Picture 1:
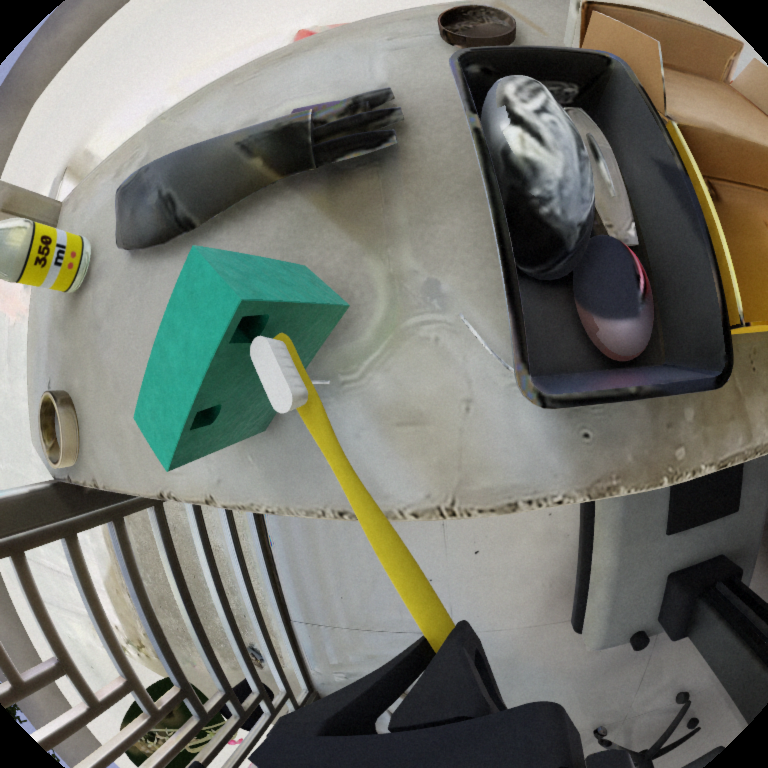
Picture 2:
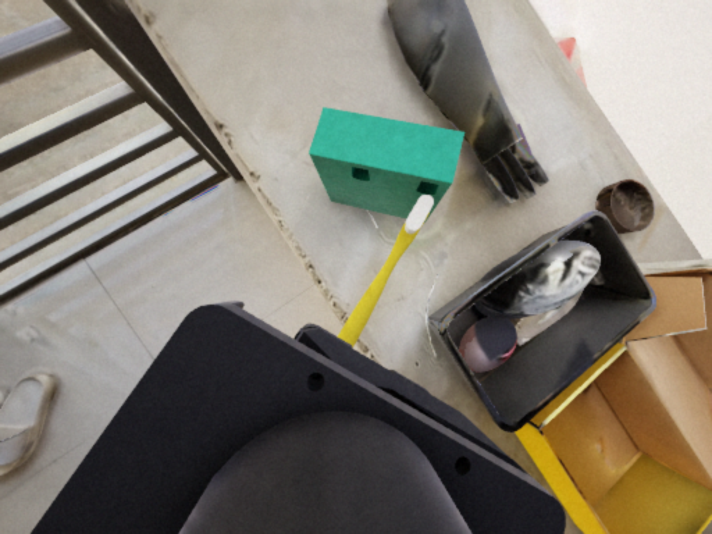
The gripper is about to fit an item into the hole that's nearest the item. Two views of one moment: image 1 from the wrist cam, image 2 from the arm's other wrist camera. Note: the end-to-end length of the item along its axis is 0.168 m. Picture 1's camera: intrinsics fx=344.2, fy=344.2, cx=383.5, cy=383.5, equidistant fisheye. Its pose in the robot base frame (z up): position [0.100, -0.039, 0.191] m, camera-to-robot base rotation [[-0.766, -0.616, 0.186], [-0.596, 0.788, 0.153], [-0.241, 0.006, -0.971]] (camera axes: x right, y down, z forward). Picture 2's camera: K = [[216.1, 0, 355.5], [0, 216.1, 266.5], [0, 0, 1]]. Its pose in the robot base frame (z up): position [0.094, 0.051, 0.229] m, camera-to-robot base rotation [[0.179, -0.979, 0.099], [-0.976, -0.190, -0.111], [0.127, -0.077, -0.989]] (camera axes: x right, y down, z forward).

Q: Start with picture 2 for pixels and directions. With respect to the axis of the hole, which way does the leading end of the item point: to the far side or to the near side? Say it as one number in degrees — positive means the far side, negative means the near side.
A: +9
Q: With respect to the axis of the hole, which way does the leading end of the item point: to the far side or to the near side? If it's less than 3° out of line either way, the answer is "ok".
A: far side
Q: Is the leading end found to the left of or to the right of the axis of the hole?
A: right
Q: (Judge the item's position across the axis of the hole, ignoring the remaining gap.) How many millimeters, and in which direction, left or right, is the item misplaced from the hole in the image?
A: 1.9 mm, right
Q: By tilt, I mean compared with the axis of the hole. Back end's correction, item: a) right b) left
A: a
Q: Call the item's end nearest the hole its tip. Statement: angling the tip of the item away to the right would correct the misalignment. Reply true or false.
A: false
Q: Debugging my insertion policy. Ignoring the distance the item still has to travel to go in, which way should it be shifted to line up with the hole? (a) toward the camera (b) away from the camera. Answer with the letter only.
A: a
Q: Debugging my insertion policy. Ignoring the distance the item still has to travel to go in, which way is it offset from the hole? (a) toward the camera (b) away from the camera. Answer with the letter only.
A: b
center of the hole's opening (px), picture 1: [250, 329]
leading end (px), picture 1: [267, 337]
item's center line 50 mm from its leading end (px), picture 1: [326, 459]
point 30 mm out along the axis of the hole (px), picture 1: [299, 383]
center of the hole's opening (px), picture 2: [427, 188]
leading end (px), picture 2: [427, 199]
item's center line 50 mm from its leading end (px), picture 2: [394, 256]
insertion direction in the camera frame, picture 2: [0.27, -0.96, 0.11]
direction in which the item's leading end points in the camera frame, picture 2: [0.52, -0.84, 0.19]
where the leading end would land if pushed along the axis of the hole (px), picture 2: [429, 190]
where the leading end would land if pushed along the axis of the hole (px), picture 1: [255, 324]
